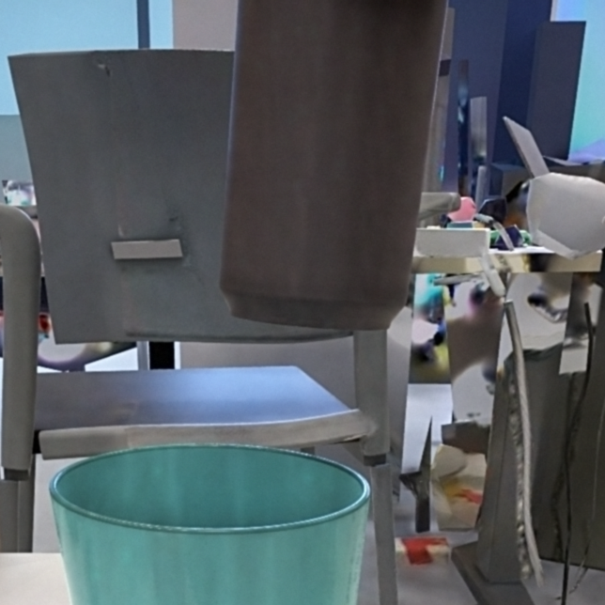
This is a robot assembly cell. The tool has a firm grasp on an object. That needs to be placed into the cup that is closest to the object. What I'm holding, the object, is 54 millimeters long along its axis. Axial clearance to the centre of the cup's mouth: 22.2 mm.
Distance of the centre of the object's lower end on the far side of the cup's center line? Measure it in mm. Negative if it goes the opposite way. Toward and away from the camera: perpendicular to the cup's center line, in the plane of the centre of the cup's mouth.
10.0
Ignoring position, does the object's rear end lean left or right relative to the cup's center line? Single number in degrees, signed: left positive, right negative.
-4
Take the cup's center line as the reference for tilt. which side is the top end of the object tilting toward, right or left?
right
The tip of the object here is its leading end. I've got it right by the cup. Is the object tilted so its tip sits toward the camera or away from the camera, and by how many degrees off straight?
Tip toward the camera, 2°
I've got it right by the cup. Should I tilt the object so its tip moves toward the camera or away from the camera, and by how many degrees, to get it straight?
Tip away from the camera, 2°
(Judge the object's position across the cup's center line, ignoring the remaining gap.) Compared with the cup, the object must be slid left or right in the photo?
Left
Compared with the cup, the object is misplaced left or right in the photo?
Right
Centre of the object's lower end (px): x=309, y=321
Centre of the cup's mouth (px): x=211, y=482
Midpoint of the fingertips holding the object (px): x=356, y=14
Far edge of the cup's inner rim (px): x=218, y=446
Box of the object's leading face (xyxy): [227, 312, 392, 331]
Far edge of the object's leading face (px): x=305, y=315
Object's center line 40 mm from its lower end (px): x=341, y=11
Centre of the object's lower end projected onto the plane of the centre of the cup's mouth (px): x=304, y=466
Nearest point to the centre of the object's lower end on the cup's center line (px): x=209, y=329
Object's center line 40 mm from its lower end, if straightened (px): x=319, y=8
